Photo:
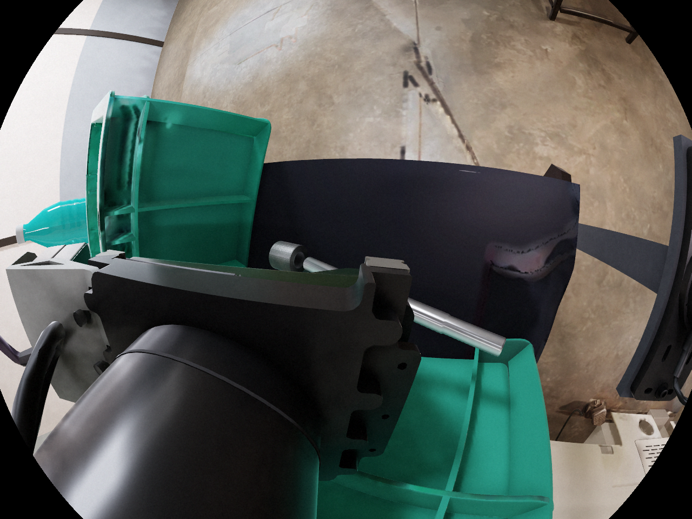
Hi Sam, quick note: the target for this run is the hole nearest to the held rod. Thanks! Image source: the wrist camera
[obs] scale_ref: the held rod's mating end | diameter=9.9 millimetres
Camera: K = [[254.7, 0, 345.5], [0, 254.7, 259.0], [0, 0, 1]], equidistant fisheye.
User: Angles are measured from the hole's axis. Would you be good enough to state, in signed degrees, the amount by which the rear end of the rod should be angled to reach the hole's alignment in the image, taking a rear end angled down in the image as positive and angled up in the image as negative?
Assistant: -7.1°

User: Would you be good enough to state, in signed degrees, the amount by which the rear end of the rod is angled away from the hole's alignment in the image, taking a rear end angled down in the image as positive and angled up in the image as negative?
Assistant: +7.1°

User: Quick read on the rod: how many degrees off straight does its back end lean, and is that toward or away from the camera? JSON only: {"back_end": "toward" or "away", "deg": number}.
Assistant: {"back_end": "toward", "deg": 12.1}

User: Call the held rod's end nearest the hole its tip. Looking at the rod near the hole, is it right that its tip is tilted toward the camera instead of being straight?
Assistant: No

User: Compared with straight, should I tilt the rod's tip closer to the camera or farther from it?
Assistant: Closer to the camera.
